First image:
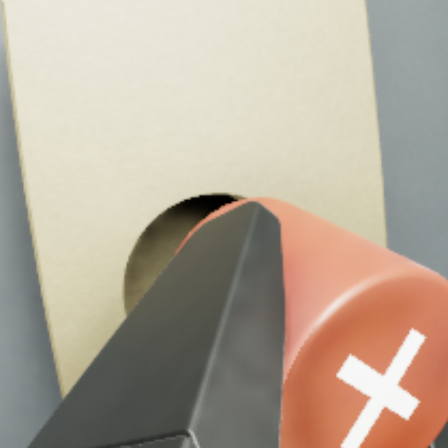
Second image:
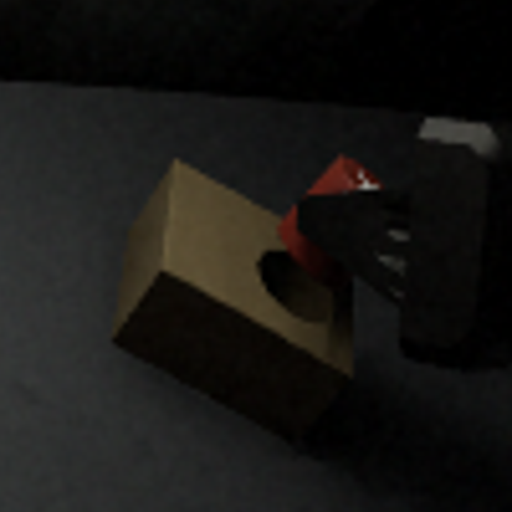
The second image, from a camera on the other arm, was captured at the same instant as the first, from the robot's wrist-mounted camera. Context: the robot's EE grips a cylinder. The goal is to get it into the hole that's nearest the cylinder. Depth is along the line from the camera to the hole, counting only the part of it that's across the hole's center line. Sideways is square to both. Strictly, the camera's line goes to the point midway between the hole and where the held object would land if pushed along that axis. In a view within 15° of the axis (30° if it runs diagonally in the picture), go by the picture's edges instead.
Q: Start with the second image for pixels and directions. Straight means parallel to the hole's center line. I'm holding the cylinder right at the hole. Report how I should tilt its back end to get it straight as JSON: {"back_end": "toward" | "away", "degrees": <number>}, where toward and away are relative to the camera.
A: {"back_end": "toward", "degrees": 14}

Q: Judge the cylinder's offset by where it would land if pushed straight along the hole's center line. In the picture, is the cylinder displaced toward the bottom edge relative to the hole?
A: No

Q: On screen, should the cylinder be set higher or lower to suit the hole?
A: lower

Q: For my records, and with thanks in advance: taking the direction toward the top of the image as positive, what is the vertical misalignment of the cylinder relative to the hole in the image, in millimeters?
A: +2 mm
